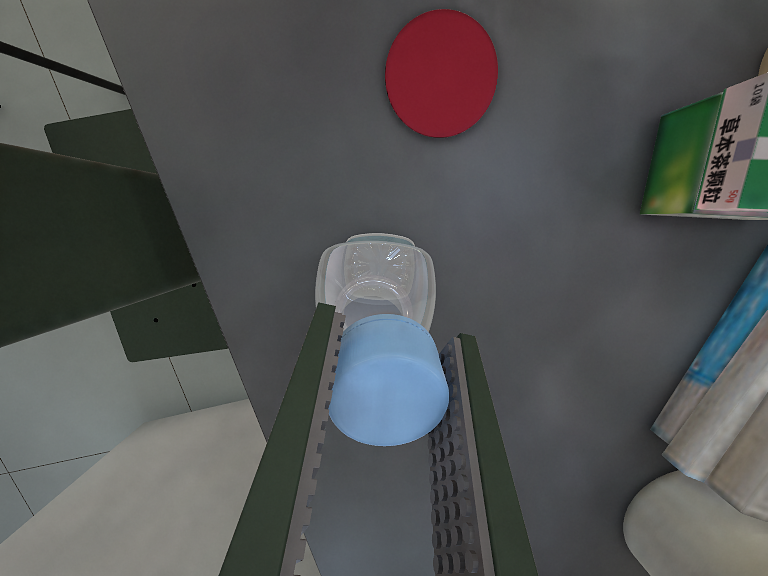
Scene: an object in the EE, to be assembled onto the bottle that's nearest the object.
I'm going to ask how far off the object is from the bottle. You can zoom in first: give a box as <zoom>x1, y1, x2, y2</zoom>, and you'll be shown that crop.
<zoom>280, 210, 510, 440</zoom>
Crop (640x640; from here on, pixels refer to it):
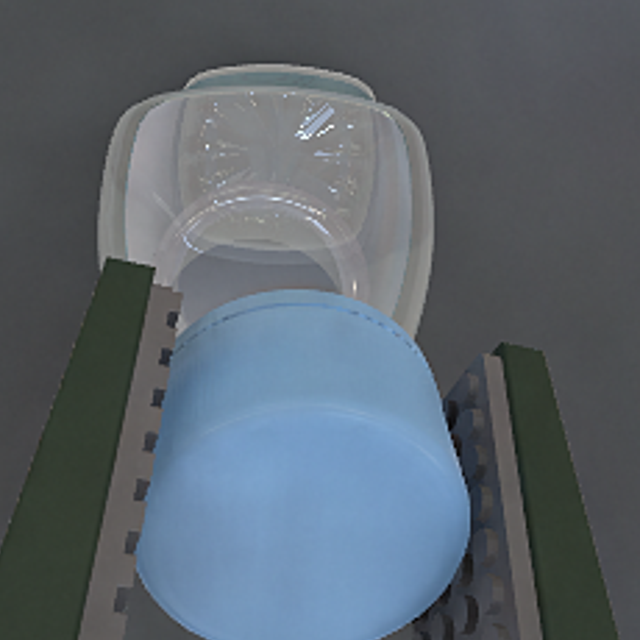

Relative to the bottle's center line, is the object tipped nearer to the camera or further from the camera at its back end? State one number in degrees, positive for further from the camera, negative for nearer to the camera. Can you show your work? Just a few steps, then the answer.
If it were straight, the object would be seen about 25° from end-on
It's seen about 38° from end-on
Its back end leans 38 - 25 = 13° further from the camera, so its leading end points nearer to the camera
So: 13

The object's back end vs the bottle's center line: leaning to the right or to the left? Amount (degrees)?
4° right

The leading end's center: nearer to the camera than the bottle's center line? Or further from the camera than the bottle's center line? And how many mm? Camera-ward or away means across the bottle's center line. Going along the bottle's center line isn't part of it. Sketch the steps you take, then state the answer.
Leading end at [291, 412], bottle at [259, 291]
Gap along the axis ≈ 38.0 mm
Pushed straight on, it lands at [292, 302]
Its miss has a component of 9.0 px further from the camera
Scale that way ≈ 6.29 px/mm
Offset = 9.0 / 6.29 = 1.4 mm
So: 1.4 mm further

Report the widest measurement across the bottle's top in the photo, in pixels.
222

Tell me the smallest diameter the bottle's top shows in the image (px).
208

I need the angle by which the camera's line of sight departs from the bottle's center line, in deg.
18

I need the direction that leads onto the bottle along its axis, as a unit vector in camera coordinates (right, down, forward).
[0.01, -0.22, 0.98]

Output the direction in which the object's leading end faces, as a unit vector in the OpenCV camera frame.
[-0.05, -0.43, 0.90]

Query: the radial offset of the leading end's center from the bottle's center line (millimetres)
5.4
